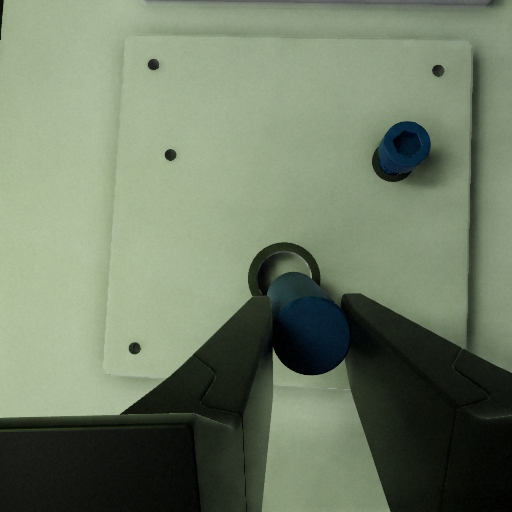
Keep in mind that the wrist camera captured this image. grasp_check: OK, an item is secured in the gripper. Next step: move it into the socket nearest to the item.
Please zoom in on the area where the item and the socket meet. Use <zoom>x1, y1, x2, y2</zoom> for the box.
<zoom>220, 230, 370, 380</zoom>
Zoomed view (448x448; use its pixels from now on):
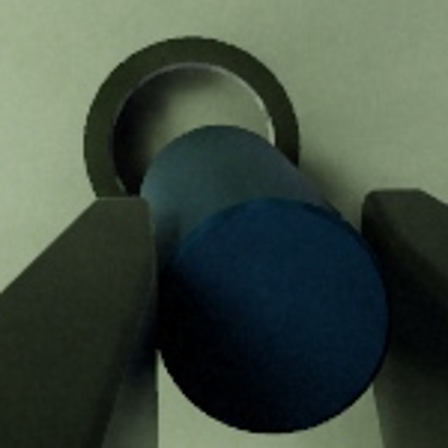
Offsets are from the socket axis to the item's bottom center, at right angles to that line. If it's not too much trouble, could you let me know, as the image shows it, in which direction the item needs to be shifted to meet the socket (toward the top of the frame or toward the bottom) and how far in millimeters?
Toward the top of the frame, 6.0 mm
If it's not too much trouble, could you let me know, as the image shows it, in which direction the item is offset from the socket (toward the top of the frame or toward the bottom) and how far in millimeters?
Toward the bottom of the frame, 6.0 mm
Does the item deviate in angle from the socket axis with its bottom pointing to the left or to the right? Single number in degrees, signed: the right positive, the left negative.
-3.1
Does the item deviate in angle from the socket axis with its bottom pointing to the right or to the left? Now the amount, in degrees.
left, 3.1 deg
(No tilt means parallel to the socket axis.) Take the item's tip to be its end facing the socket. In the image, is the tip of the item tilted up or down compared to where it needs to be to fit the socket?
up
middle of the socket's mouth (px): (191, 144)
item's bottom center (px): (219, 203)
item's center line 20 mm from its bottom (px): (236, 239)
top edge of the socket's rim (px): (190, 61)
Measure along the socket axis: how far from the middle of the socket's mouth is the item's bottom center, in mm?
Can't tell exactly when looking along the axis: roughly 0 to 10 mm. A look from the side would help.
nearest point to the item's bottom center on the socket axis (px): (191, 144)
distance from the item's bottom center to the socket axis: 6.6 mm
